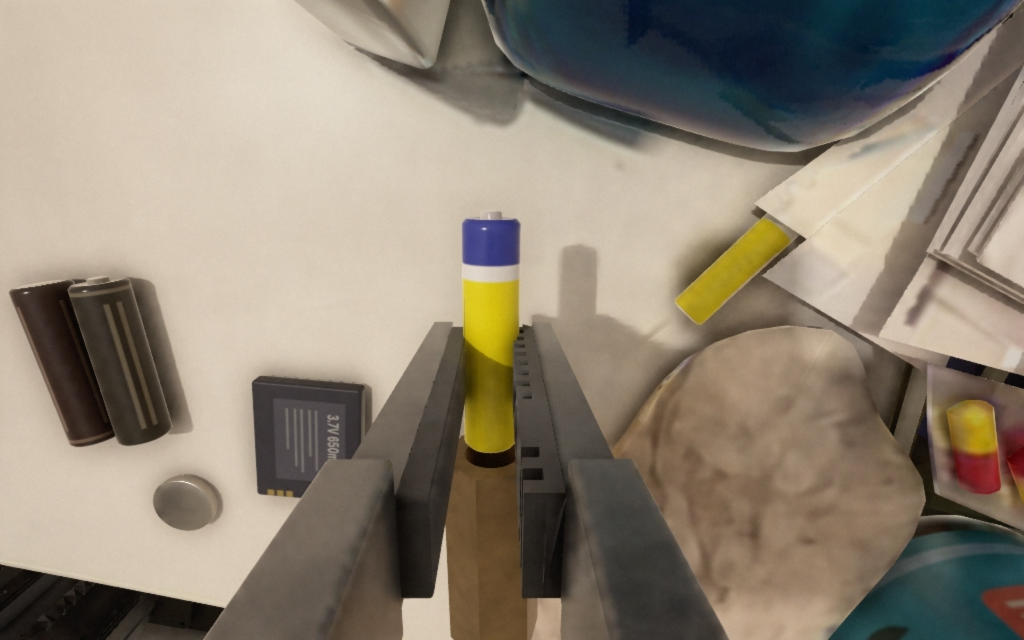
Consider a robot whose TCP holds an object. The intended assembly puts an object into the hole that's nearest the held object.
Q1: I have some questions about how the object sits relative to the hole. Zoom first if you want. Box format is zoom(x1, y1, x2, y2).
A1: zoom(340, 220, 650, 530)
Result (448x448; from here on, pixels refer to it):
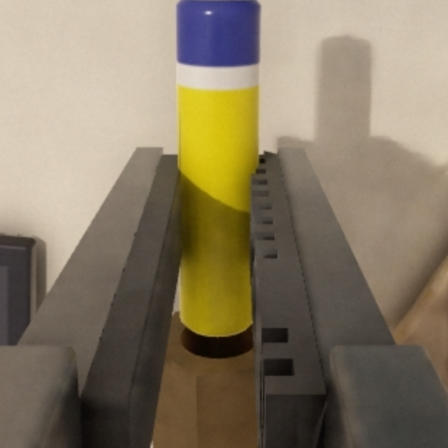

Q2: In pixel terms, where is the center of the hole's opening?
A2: [219, 336]

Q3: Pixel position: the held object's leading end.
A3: [218, 321]

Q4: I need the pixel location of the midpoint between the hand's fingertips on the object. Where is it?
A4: [220, 192]

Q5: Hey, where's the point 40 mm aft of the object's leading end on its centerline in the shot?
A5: [218, 22]

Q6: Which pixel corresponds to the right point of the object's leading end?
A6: [256, 320]

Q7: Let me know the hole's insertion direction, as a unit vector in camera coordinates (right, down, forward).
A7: [0.00, 0.96, 0.28]

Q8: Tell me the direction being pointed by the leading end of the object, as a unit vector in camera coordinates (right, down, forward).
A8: [-0.01, 0.97, 0.26]

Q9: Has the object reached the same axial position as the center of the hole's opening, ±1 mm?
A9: no

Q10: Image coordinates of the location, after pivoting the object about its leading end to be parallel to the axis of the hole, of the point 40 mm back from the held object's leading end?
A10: [213, 22]

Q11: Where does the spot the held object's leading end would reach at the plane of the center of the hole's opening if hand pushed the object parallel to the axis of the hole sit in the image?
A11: [218, 344]

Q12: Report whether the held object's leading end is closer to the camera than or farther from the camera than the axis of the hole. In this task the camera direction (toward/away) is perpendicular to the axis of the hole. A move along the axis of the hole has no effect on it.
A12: closer

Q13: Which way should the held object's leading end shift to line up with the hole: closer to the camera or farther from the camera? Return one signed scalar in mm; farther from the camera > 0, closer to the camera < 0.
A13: 2

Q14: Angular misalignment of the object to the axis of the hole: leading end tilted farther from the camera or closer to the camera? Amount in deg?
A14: closer, 1.0°

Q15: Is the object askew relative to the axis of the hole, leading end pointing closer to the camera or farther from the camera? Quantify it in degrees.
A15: closer, 1.0°

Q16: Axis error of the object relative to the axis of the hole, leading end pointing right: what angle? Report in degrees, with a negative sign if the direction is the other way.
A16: -0.9

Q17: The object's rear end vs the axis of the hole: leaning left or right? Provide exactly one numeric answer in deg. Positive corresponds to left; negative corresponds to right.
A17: -0.9
